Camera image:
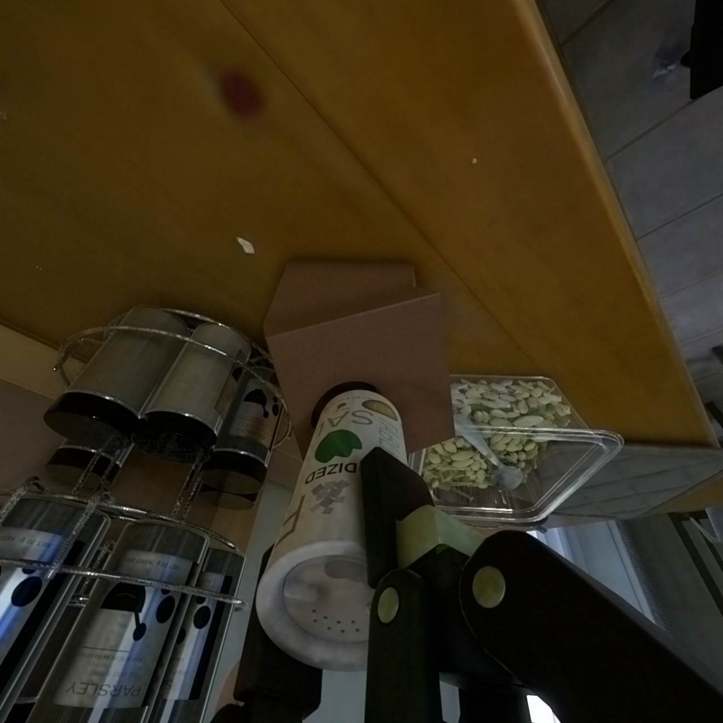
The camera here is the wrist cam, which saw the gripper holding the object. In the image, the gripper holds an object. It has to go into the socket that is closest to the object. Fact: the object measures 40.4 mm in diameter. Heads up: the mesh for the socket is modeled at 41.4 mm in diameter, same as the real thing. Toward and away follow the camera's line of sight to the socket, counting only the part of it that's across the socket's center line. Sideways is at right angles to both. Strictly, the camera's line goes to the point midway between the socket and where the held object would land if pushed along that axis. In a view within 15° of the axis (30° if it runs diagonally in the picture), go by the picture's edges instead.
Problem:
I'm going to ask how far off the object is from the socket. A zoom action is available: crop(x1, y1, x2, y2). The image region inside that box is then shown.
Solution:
crop(230, 290, 620, 680)
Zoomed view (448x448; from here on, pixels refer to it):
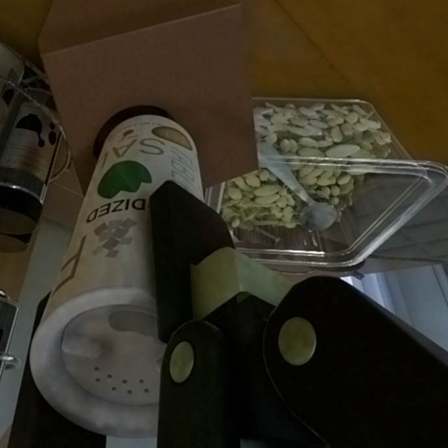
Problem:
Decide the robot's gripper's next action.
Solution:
Tilt the object's back end 17° right and 10° farther from the camera, pivoting on its leading end. Shift the object 1.9 mm left and 1.3 mm closer to the camera. Then slide it straight in.
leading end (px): [149, 157]
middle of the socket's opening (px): [139, 148]
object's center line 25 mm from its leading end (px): [146, 189]
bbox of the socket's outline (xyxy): [92, 104, 182, 188]
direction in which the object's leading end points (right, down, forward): [0.04, -0.29, 0.96]
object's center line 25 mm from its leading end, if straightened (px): [169, 189]
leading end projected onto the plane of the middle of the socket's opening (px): [144, 148]
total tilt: 19°
